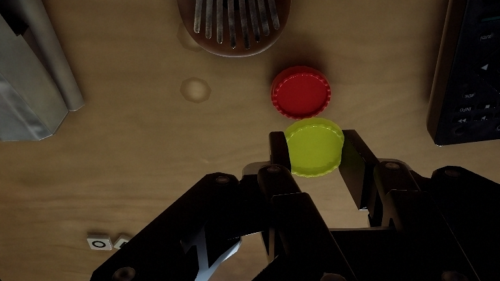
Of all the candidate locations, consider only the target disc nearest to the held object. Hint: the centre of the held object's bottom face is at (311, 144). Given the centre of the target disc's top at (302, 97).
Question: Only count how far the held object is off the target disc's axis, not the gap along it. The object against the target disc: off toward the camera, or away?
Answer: away

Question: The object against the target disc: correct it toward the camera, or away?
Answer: toward the camera

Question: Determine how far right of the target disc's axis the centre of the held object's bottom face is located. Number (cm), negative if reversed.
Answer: 0.06

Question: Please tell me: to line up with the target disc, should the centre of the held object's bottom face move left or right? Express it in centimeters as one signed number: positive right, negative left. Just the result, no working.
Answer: -0.06

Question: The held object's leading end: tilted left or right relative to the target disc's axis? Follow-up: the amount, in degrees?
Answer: left, 2°

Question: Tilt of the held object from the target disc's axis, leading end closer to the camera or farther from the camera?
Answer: farther

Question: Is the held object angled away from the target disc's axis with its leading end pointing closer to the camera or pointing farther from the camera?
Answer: farther

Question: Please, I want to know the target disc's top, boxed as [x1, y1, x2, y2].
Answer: [273, 72, 331, 120]

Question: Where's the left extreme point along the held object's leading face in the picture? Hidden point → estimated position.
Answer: (279, 150)

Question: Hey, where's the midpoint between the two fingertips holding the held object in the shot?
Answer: (311, 148)

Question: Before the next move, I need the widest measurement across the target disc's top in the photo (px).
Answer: 59 px

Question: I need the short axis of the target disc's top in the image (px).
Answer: 47 px

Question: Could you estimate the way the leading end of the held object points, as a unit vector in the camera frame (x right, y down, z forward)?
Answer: [-0.01, -0.58, 0.82]

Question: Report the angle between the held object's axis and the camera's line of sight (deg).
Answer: 37°

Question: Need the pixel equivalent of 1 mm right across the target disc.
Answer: 1.8

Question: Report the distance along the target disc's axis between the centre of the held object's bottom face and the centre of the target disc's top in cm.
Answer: 3.46 cm

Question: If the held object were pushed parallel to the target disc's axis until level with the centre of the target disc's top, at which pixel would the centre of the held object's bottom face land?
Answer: (303, 102)

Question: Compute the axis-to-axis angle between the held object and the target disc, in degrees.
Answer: 7°
